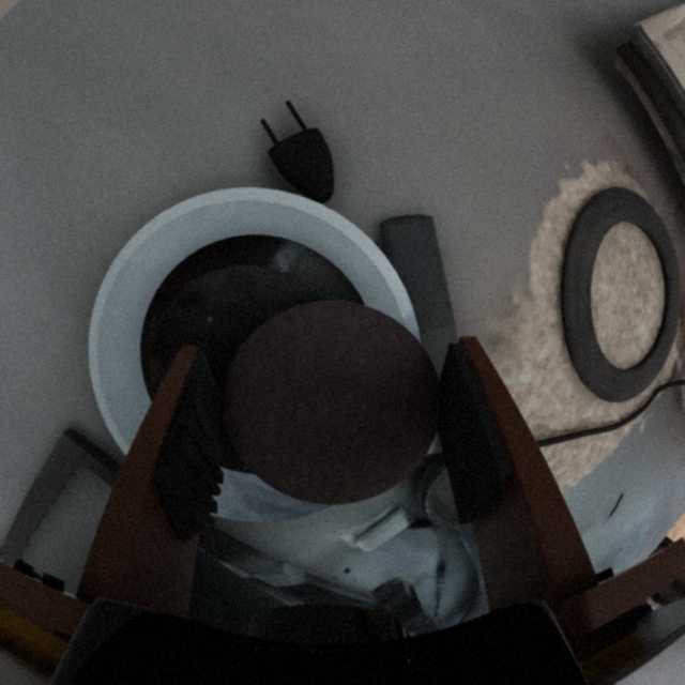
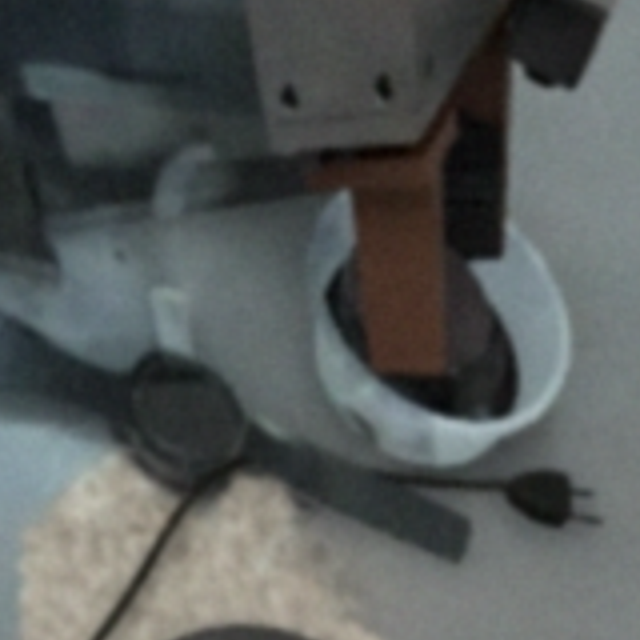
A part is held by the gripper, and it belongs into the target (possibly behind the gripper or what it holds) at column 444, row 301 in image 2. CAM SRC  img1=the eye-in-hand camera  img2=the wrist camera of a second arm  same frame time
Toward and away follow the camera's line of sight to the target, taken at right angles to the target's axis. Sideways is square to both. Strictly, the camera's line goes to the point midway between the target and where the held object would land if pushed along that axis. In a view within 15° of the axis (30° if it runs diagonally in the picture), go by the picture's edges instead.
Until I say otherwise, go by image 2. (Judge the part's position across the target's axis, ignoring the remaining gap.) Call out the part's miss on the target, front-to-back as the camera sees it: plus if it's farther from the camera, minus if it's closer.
-26.5 mm
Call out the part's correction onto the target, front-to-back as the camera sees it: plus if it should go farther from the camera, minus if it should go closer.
+26.5 mm
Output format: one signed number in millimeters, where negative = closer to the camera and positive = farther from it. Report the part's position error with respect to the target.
-26.5
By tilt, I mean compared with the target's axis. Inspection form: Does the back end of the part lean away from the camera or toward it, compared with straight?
The back end leans 3.8° away from the camera.
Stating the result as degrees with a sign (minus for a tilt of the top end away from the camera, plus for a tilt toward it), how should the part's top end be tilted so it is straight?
+3.8°
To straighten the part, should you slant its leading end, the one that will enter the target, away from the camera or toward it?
away
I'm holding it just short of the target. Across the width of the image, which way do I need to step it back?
To the right.
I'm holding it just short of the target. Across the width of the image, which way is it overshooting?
To the left.
